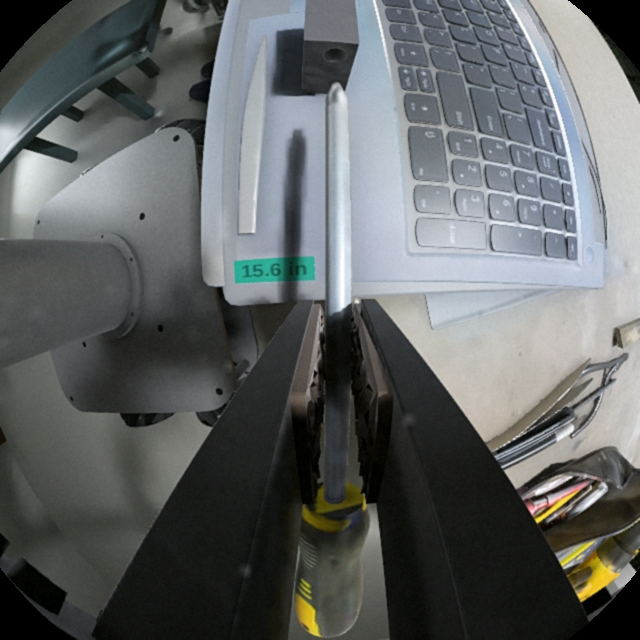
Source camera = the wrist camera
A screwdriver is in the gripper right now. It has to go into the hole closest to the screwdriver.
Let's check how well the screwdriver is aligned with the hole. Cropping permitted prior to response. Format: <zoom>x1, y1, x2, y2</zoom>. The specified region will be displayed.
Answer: <zoom>250, 0, 430, 180</zoom>
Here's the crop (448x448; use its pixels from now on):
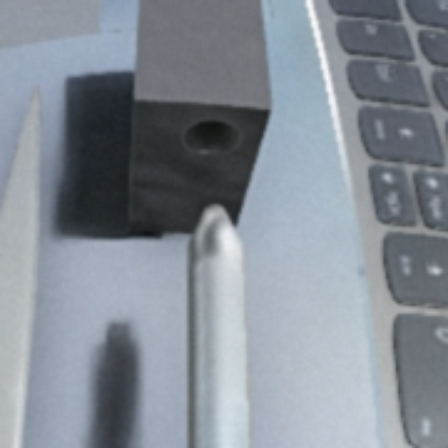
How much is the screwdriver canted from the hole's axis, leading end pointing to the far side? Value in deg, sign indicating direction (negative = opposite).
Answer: 5
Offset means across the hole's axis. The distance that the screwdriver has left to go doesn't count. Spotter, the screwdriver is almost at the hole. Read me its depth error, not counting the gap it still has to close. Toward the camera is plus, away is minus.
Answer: +5 mm
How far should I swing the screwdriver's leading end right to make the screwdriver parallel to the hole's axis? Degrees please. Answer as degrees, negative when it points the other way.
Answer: 0
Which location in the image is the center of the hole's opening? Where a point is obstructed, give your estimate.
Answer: [211, 138]
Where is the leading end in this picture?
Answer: [214, 206]
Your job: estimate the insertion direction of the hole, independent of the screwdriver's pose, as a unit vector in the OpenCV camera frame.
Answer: [0.00, -0.98, -0.18]
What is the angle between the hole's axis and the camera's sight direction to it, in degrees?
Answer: 46°
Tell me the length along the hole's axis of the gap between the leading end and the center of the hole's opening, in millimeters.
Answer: 20 mm
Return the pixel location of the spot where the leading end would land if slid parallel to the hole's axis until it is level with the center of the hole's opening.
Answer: [212, 119]
